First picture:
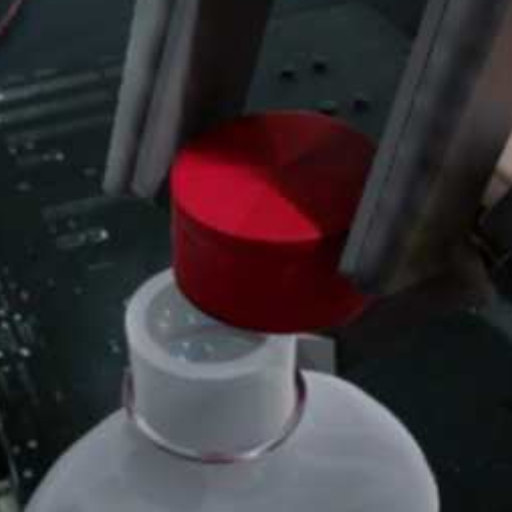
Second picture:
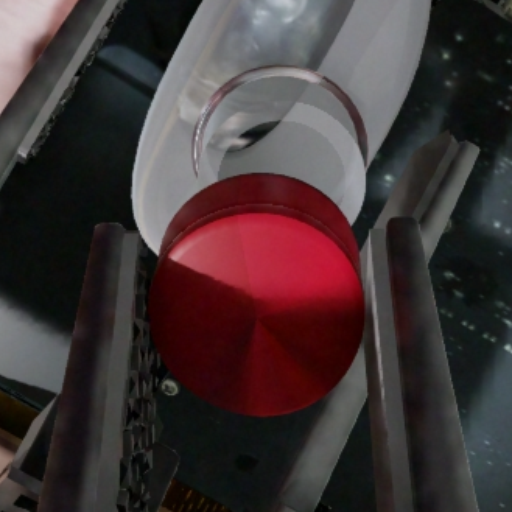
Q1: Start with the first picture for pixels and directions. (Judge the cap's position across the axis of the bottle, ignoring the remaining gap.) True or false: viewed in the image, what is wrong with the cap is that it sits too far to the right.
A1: True
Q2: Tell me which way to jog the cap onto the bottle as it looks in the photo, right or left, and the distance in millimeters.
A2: Left, 9.8 millimeters
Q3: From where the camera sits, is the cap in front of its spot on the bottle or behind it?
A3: behind
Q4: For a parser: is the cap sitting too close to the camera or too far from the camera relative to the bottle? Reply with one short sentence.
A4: It is too far from the camera.
